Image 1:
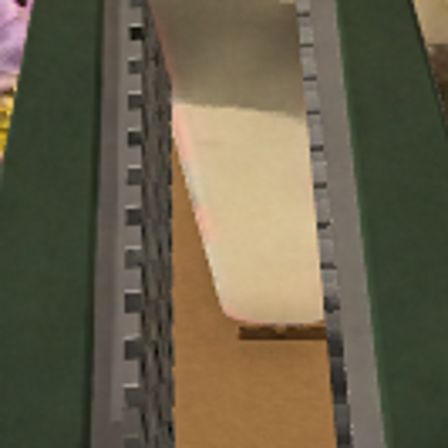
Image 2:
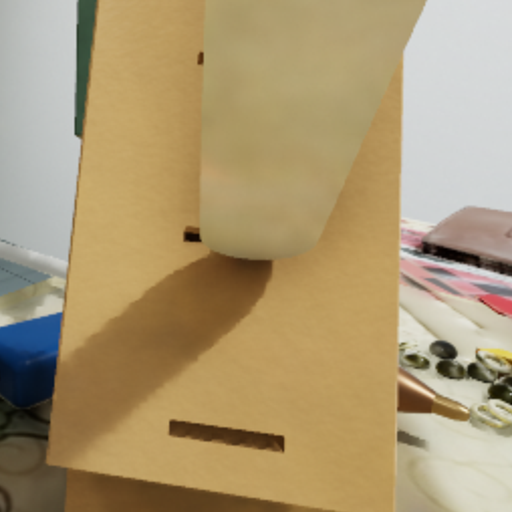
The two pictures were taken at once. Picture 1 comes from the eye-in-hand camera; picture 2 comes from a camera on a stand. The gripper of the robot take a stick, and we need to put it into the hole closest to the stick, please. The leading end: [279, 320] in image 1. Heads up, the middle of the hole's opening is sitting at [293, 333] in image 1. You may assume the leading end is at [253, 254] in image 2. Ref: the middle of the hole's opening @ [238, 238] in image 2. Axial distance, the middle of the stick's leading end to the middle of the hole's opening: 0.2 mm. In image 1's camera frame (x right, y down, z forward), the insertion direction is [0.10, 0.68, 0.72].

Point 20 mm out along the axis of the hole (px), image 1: [277, 249]

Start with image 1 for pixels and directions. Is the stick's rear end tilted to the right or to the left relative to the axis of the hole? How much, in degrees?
0°
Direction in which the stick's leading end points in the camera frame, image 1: [0.03, 0.42, 0.91]

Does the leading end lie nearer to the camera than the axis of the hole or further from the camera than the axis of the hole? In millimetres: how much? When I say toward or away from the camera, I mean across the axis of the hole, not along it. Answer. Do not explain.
2.4 mm further

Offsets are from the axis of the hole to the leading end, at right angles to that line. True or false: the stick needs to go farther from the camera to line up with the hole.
False

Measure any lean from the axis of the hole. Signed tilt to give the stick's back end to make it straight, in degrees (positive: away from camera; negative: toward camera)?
+19°
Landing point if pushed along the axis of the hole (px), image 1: [279, 320]
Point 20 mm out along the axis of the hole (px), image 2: [262, 226]
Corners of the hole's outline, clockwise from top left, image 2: [184, 225], [294, 236], [293, 252], [183, 240]
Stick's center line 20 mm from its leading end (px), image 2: [267, 188]
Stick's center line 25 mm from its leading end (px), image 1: [270, 272]

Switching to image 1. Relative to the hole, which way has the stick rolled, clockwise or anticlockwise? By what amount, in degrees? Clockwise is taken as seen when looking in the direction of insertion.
1° anticlockwise
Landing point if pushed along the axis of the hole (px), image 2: [252, 254]
